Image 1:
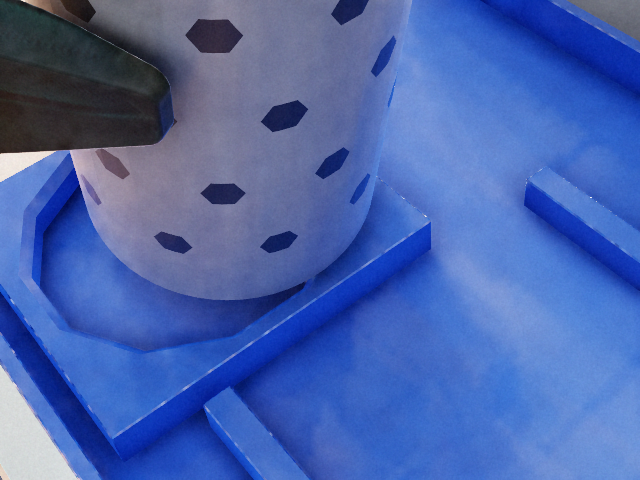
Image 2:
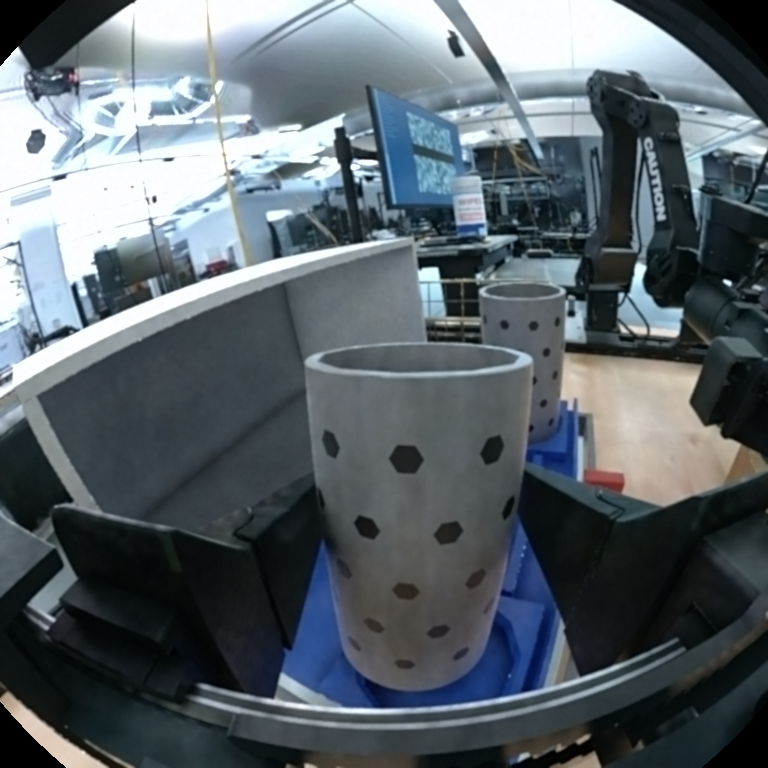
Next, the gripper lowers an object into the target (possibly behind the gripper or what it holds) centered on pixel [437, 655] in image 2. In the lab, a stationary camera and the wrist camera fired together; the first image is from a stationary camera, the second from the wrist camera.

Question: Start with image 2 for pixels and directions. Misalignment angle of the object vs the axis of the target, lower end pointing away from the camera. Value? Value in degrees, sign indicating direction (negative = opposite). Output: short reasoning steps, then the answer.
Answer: If it were straight, the object would be seen about 23° from end-on
It's seen about 36° from end-on
Its upper end leans 36 - 23 = 13° away from the camera, so its lower end points toward the camera
Answer: -13
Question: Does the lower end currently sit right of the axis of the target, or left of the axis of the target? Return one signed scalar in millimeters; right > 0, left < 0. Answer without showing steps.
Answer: -7.1
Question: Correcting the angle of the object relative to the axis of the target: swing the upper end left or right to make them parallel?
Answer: left
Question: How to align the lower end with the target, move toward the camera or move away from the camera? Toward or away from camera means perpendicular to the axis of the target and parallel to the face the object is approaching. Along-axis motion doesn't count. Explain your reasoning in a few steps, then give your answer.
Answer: Image 2: lower end at (414, 630), target at (437, 655)
Image 1: lower end at (230, 169), target at (179, 215)
Let g be the gap along the axis, d the offset away from image 2's camera, and s the offset to the right in image 2
s ≈ -7.1 mm
In image 2 it looks 11.9 mm out along the axis: 0.32 g + 0.94 d + 0.07 s = 11.9
In image 1 it looks 5.9 mm out along the axis: 0.69 g - 0.44 d - 0.57 s = 5.9
Solving: g = 9.1 mm, d = 10.1 mm
Answer: toward
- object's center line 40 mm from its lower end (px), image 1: (224, 36)
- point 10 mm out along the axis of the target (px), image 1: (169, 181)
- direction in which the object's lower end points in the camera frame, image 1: [-0.06, 0.48, 0.88]
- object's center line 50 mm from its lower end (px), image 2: (417, 539)
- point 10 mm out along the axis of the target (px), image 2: (436, 648)
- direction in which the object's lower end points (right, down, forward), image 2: [0.03, 0.98, 0.22]
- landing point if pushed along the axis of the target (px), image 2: (416, 638)
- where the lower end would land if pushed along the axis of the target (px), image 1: (237, 200)
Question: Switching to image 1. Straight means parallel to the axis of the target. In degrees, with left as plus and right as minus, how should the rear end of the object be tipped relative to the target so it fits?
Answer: +5°
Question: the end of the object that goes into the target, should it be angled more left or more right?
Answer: right
